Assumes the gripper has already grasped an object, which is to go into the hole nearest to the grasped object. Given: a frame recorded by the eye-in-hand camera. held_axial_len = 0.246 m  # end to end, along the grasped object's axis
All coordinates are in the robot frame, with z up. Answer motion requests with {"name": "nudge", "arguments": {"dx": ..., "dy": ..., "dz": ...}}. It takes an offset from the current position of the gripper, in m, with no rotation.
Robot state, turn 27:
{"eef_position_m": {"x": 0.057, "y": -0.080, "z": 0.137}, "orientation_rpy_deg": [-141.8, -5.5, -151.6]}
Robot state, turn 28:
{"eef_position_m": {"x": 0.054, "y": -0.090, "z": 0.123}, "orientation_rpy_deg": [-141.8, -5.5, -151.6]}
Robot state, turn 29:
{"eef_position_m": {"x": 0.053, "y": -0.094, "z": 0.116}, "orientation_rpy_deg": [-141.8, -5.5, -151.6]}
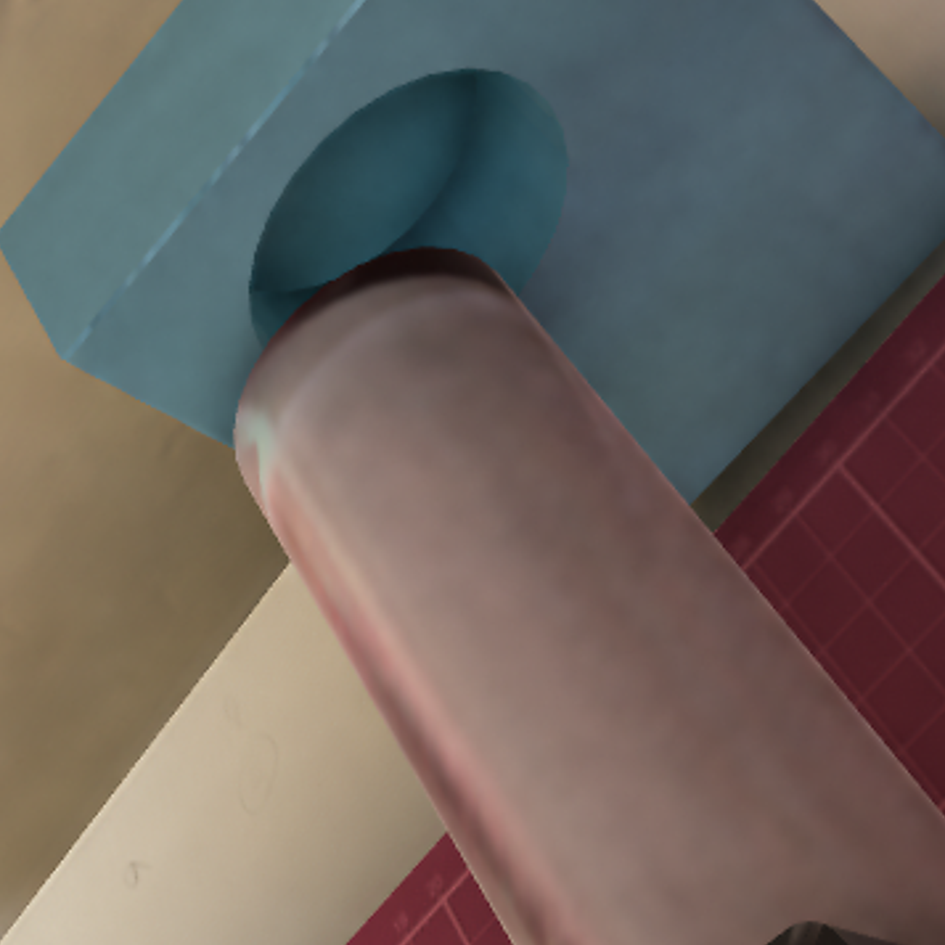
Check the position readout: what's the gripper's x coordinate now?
0.053 m
